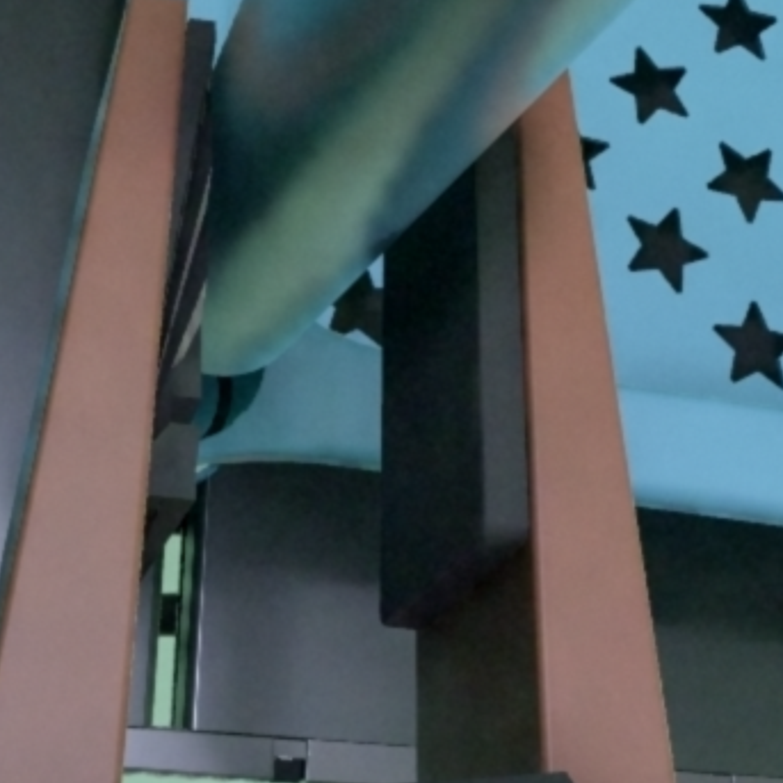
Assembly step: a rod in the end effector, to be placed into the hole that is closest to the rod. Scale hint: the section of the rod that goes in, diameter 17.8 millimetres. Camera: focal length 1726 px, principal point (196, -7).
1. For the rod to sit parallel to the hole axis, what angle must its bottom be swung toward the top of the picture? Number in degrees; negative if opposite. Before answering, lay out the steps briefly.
Bottom at (218, 289)
50 mm back along its center line: (341, 104)
If it were straight, that would be at (345, 94)
The difference has a component of 10.6 px toward the bottom of the picture
At about 12.69 px/mm, that's 10.6 / 12.69 = 0.8 mm
Its upper end leans asin(0.8 / 50) = 1° that way, so its bottom points toward the top of the picture
=> -1

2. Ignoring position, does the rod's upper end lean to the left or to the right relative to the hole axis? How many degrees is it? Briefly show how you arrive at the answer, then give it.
Bottom at (218, 289)
50 mm back along its center line: (341, 104)
If it were straight, that would be at (345, 94)
The difference has a component of 4.1 px to the left
At about 13.37 px/mm, that's 4.1 / 13.37 = 0.3 mm
Its upper end leans asin(0.3 / 50) = 0° that way
=> 0 deg

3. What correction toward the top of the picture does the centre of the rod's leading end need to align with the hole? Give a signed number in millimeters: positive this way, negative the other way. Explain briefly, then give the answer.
Bottom at (218, 289), hole at (174, 347)
Gap along the axis ≈ 13.1 mm
Pushed straight in, it lands at (195, 325)
Its miss has a component of 23.2 px toward the top of the picture
Scale that way ≈ 9.4 px/mm
Offset = 23.2 / 9.4 = 2.5 mm
=> -2.5

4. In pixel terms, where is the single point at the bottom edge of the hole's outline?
(173, 442)

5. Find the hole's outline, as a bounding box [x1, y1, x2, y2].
[81, 257, 264, 441]

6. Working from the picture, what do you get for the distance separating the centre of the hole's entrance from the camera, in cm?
18.4 cm

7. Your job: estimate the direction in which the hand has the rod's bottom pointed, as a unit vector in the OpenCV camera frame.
[-0.17, 0.42, 0.89]

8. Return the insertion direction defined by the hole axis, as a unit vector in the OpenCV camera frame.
[-0.17, 0.44, 0.88]
